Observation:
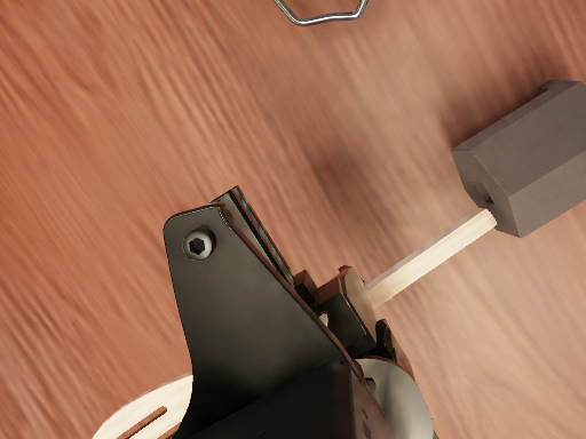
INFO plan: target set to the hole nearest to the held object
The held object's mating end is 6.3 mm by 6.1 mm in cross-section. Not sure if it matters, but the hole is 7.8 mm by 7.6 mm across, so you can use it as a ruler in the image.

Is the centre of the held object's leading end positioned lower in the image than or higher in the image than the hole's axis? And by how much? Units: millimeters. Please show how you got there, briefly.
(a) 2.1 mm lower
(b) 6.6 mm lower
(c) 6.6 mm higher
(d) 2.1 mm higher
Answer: Leading end at (488, 215), hole at (483, 192)
Gap along the axis ≈ 2.8 mm
Pushed straight in, it lands at (496, 210)
Its miss has a component of 21.5 px down in the image
Scale that way ≈ 3.25 px/mm
Offset = 21.5 / 3.25 = 6.6 mm
Final answer: b
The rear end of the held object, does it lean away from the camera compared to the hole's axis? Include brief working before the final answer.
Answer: If it were straight, the held object would be seen about 75° from end-on
It's seen about 69° from end-on
Its rear end leans 75 - 69 = 6° towards the camera, so its leading end points away from the camera
Final answer: no
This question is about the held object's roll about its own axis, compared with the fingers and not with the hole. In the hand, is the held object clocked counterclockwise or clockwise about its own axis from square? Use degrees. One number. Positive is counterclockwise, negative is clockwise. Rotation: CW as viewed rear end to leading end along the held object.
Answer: -1
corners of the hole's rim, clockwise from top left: (473, 181), (482, 183), (494, 204), (485, 202)
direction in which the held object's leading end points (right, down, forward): [0.83, -0.56, 0.08]
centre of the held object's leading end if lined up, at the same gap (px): (476, 197)
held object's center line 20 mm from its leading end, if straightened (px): (433, 248)
